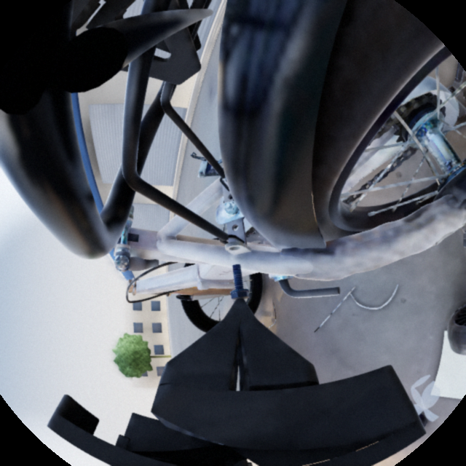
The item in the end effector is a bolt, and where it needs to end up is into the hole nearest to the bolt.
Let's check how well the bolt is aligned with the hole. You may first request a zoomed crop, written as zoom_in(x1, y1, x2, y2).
zoom_in(180, 220, 280, 320)
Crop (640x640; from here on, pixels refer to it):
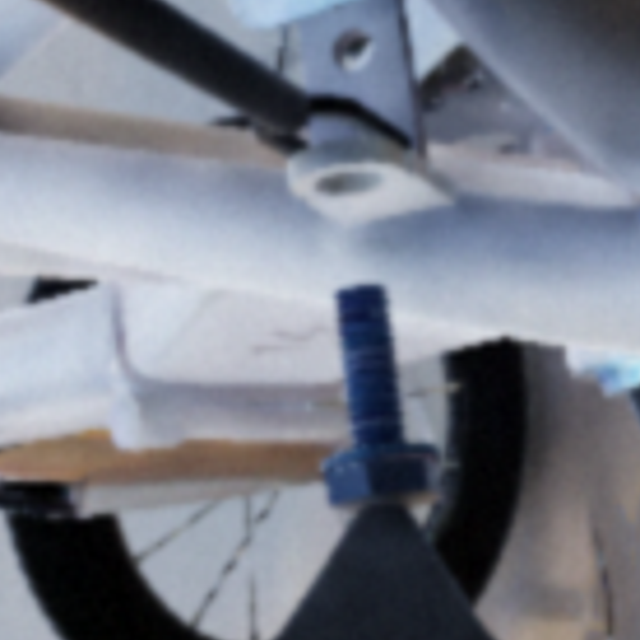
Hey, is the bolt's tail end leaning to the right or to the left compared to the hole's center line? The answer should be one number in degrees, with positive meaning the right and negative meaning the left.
1.1
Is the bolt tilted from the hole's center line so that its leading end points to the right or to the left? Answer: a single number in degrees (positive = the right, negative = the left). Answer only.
-1.1
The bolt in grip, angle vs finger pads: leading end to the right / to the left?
Left
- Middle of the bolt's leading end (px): (360, 294)
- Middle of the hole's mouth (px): (349, 182)
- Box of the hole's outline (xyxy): [314, 170, 383, 194]
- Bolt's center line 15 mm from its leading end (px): (378, 436)
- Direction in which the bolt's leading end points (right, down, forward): [-0.11, -0.87, 0.48]
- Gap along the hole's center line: 11.0 mm
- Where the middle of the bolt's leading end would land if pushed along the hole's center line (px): (349, 192)
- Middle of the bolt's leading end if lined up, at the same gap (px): (360, 286)
